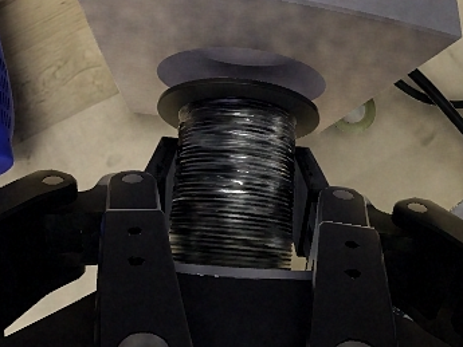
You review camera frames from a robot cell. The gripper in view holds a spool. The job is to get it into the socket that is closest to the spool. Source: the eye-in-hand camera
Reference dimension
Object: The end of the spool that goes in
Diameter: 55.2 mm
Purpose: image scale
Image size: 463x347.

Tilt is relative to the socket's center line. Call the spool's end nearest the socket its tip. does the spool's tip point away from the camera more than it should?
yes
